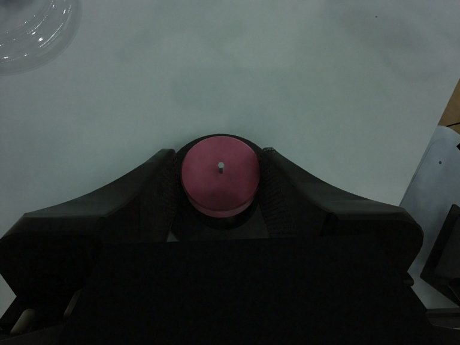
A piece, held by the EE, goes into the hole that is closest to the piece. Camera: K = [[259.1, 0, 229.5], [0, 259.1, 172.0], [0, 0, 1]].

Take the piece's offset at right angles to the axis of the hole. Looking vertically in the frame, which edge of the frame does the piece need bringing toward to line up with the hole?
The bottom edge

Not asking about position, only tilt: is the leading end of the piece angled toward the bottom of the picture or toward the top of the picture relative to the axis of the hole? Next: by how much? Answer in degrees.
Down, 12 degrees

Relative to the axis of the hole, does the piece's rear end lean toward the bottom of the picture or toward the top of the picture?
Up

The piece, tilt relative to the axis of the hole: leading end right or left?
Right

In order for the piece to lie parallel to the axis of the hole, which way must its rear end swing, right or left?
Right

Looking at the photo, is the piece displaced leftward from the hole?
Yes
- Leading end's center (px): [221, 181]
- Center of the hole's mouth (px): [224, 193]
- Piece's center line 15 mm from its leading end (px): [221, 169]

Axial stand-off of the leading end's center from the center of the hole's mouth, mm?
Unclear when looking along the axis: about 0 to 13 mm. A look from the side would help.
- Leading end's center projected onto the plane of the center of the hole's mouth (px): [219, 183]
